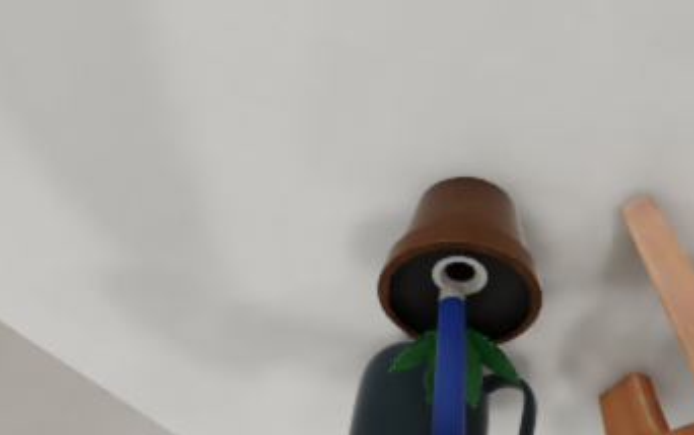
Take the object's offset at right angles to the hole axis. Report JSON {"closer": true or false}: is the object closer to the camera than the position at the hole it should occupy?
{"closer": false}

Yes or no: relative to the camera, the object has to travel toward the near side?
Yes

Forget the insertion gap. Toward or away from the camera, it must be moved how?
Toward the camera

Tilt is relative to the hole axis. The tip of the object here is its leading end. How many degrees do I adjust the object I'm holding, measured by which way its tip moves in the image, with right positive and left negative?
4°

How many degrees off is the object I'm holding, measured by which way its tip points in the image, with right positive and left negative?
-4°

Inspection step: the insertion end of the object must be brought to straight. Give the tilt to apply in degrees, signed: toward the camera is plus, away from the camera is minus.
-5°

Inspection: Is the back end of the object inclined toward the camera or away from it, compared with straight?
The back end is inclined 5° away from the camera.

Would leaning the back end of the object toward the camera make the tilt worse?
No

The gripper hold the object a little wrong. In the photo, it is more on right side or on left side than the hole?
Left side
